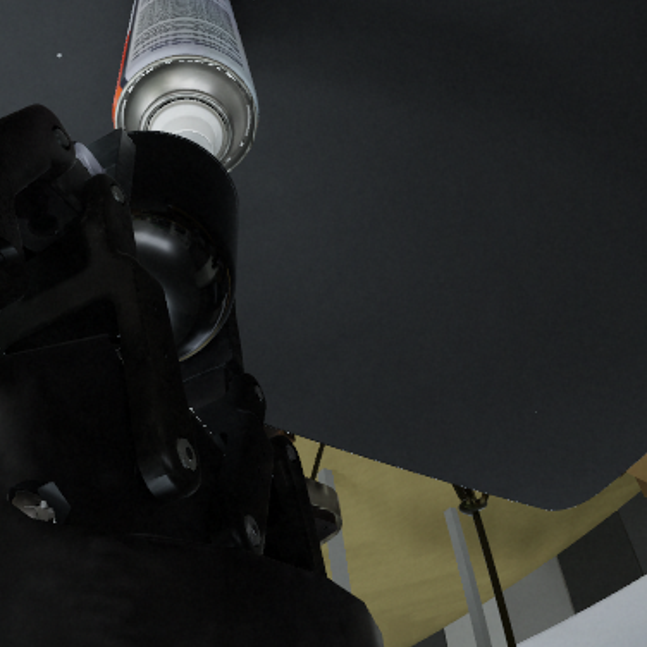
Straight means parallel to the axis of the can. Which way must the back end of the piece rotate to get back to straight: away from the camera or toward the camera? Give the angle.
Away from the camera, 2°

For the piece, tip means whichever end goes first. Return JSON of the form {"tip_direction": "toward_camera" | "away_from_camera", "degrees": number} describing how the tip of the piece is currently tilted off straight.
{"tip_direction": "away_from_camera", "degrees": 2}

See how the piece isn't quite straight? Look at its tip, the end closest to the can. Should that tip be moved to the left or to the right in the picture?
Left

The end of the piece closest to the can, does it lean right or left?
It leans right.

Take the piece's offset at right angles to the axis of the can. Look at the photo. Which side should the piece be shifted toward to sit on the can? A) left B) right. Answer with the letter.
B

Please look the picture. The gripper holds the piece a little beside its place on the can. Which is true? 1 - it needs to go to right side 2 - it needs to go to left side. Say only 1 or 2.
1

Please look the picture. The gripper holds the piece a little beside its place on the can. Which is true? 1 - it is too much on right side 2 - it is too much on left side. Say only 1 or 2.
2

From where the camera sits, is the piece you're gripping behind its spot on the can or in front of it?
Behind

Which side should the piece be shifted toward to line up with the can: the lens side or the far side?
the lens side
